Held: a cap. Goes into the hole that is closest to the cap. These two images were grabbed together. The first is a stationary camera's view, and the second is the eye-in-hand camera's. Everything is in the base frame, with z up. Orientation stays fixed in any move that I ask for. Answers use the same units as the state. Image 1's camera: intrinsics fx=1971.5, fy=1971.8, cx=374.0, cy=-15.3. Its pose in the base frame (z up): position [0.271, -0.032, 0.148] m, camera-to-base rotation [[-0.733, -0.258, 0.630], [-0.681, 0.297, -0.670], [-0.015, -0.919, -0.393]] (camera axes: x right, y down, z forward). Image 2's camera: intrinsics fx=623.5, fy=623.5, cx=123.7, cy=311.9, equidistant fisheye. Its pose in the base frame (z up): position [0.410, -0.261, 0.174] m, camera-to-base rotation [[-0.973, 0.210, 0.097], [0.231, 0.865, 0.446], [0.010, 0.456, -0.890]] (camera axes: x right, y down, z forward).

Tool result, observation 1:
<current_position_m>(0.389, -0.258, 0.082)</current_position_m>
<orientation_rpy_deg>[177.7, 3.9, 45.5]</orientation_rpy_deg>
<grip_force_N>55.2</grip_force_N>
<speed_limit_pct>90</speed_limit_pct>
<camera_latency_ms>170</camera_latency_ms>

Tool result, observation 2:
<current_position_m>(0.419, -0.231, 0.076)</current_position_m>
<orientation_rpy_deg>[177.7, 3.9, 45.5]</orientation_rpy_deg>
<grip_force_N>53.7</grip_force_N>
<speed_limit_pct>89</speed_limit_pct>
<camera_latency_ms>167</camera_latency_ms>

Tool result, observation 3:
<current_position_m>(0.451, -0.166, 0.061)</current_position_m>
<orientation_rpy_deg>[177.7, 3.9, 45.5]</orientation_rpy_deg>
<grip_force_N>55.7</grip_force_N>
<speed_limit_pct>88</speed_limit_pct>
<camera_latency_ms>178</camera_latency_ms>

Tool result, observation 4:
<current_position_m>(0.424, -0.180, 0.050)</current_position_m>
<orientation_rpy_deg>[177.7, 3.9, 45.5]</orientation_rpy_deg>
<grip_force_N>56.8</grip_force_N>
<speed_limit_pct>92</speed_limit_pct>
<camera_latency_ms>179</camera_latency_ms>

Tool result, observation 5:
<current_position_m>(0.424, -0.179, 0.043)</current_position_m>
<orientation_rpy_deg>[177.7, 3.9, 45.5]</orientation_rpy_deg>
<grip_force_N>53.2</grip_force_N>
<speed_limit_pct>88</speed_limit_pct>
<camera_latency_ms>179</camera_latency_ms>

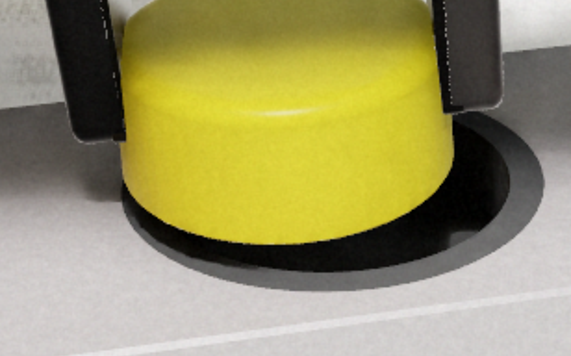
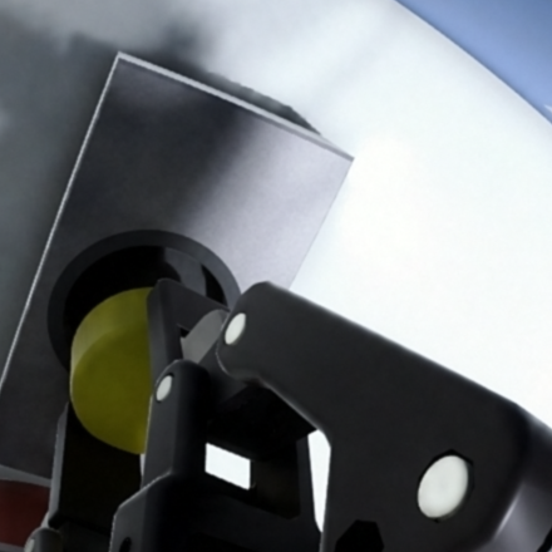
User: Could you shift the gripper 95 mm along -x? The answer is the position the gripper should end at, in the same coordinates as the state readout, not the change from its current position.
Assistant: (0.329, -0.179, 0.043)
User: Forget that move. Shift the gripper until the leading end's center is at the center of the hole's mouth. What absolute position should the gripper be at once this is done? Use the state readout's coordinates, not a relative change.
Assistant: (0.423, -0.185, 0.038)
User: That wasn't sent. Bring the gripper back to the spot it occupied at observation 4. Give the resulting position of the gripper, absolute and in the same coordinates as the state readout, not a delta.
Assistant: (0.424, -0.180, 0.050)
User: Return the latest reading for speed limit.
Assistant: 88%
